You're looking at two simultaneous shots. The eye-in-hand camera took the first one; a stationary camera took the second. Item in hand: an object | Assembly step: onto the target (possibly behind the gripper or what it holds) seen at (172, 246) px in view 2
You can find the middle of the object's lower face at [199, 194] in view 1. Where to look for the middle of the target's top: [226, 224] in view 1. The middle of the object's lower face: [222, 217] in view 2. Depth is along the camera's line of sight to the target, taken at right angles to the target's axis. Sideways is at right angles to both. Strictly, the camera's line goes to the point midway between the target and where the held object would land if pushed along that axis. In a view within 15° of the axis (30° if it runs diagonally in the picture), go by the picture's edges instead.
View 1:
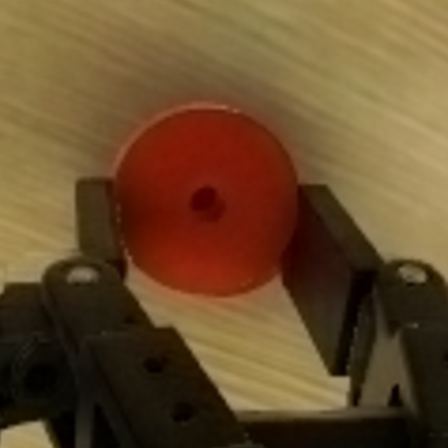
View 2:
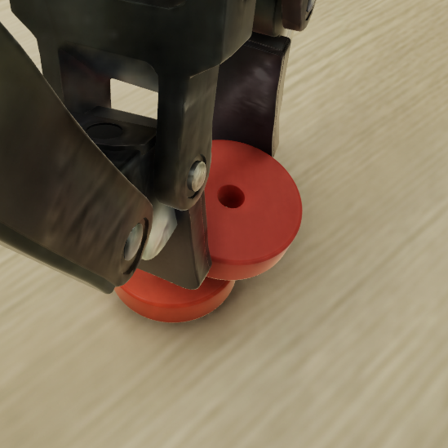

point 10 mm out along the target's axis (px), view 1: [233, 242]
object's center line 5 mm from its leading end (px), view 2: [226, 206]
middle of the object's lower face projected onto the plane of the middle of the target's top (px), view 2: [220, 239]
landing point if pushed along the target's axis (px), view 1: [193, 176]

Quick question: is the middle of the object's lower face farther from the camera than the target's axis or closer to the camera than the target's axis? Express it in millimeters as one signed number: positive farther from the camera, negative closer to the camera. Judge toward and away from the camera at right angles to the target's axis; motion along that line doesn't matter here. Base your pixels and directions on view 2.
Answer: 3.0

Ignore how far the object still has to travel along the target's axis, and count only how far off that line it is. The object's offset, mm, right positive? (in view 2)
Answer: 12.8 mm

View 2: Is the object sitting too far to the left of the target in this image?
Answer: No

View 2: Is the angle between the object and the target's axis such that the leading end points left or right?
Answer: left

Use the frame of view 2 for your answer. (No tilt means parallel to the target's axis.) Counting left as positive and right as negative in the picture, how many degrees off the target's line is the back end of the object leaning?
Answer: -8°

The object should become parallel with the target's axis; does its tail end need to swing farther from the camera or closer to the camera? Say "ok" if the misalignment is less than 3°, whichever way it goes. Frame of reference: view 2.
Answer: farther

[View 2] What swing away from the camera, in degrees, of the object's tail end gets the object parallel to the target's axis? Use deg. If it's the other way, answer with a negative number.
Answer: 6
